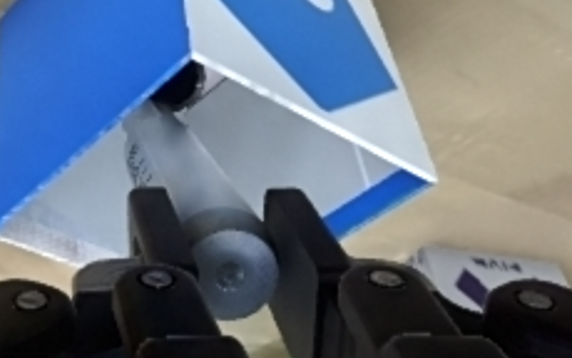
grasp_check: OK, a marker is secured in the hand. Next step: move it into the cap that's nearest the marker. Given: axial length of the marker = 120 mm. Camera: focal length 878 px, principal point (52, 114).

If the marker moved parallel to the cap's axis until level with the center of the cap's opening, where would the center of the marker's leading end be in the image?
(146, 121)
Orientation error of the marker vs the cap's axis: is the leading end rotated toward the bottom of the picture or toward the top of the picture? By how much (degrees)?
Up, 1 degree
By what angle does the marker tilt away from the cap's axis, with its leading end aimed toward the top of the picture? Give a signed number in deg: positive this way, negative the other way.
1
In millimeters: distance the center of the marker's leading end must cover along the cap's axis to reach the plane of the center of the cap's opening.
Hard to tell from nearly end-on: roughly 0 to 12 mm. A look from the side would settle it.
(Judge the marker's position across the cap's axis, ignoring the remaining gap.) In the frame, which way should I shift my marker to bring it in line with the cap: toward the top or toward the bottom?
top
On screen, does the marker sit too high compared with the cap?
No
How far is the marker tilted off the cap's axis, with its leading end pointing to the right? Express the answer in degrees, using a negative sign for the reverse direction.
-2
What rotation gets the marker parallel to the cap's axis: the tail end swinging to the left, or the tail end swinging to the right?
Left
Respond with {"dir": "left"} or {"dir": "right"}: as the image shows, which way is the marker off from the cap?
{"dir": "left"}
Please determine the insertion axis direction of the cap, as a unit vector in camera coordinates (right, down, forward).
[0.02, -0.17, 0.98]
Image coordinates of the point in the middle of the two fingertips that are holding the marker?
(211, 233)
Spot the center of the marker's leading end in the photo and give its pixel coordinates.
(148, 124)
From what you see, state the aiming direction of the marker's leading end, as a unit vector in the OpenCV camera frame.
[-0.02, -0.20, 0.98]
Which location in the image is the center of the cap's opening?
(170, 77)
